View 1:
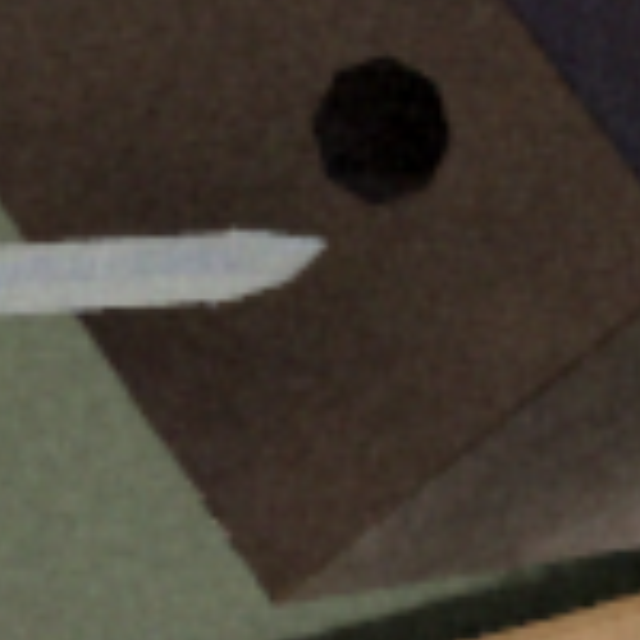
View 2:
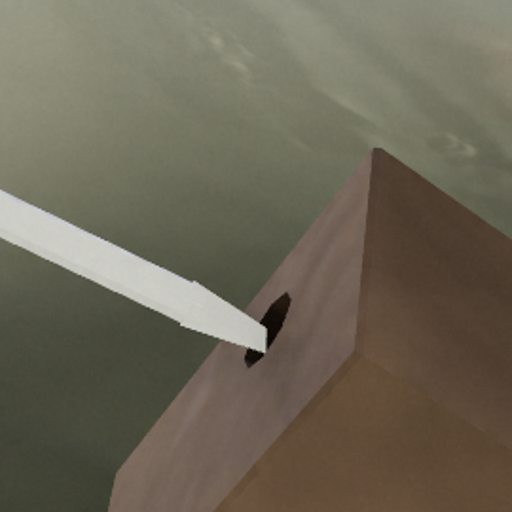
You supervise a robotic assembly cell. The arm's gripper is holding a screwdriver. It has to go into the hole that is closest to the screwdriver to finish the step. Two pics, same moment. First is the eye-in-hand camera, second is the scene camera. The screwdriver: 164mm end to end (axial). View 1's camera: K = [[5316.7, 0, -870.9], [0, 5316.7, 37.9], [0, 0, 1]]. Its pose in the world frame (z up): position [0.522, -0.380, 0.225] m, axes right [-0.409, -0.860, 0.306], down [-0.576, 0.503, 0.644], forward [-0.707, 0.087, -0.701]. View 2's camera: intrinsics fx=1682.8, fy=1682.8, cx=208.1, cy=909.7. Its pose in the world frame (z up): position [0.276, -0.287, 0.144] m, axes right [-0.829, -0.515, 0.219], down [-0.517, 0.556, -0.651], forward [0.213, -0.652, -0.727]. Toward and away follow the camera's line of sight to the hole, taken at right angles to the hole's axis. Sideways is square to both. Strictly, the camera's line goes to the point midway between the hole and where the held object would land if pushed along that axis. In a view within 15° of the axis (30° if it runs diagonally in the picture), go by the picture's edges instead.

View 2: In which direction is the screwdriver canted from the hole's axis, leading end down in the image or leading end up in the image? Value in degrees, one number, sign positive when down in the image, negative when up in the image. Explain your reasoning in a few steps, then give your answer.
Leading end at (266, 340)
20 mm back along its center line: (30, 228)
If it were straight, that would be at (41, 199)
The difference has a component of 29.9 px down in the image
At about 14.28 px/mm, that's 29.9 / 14.28 = 2.1 mm
Its back end leans asin(2.1 / 20) = 6° that way, so its leading end points up in the image
Answer: -6
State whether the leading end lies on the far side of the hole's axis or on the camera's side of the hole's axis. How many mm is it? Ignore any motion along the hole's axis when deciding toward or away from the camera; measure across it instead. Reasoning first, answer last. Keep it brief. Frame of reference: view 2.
View 2: leading end at (266, 340), hole at (267, 330)
View 1: leading end at (308, 261), hole at (380, 130)
Let g be the gap along the axis, d the offset away from view 2's camera, and s the offset downward in view 2
s ≈ 0.7 mm
In view 2 it looks -0.3 mm out along the axis: 0.96 g + 0.27 d = -0.3
In view 1 it looks 5.9 mm across the axis (down is positive): -0.94 d - 0.35 s = 5.9
Solving: g = 1.5 mm, d = -6.5 mm
Answer: camera's side, 6.5 mm
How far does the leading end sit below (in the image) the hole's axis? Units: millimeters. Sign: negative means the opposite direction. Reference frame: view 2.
0.7
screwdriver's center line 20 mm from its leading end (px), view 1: (48, 277)
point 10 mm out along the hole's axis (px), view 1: (279, 131)
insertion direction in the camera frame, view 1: [0.63, 0.01, 0.78]
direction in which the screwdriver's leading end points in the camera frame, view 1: [0.71, -0.01, 0.70]
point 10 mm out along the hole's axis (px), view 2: (163, 264)
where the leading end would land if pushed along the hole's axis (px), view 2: (281, 350)
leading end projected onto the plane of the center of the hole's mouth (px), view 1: (323, 260)
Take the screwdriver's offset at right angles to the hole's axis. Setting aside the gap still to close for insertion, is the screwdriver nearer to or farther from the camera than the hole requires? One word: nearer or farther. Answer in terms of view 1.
farther
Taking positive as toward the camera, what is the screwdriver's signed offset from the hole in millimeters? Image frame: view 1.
-3.1 mm
